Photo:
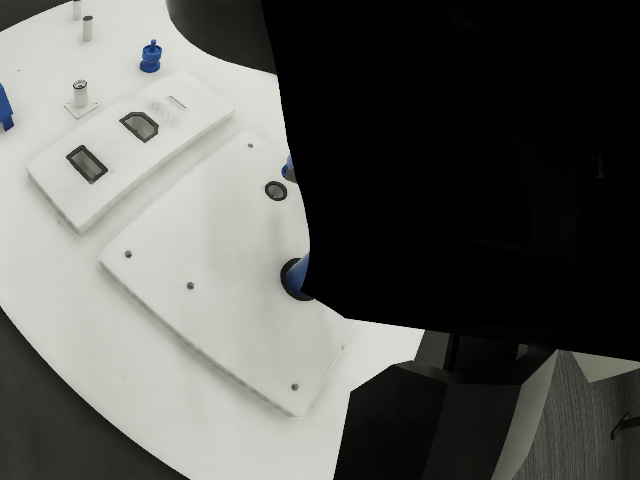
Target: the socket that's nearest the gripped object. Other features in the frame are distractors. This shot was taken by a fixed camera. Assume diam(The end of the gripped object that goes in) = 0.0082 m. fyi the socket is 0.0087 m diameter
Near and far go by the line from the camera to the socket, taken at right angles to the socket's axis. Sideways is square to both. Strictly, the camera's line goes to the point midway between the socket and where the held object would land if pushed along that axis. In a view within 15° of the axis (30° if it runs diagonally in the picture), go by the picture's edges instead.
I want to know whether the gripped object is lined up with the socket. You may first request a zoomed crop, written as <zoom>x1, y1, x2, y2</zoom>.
<zoom>240, 140, 340, 240</zoom>
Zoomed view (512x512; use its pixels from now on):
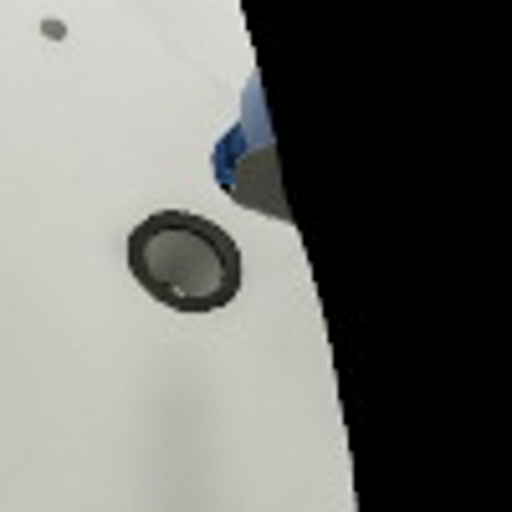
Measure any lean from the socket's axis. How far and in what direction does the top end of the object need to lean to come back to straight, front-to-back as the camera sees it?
26° away from the camera
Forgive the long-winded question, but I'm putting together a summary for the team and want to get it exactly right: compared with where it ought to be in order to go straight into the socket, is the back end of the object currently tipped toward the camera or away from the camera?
Toward
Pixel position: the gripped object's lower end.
(251, 165)
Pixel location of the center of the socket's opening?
(186, 260)
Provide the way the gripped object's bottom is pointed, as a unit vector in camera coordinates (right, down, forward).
[-0.34, 0.00, 0.94]
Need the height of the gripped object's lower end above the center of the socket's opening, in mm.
17.7 mm
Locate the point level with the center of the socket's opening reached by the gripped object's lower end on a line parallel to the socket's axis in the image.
(187, 266)
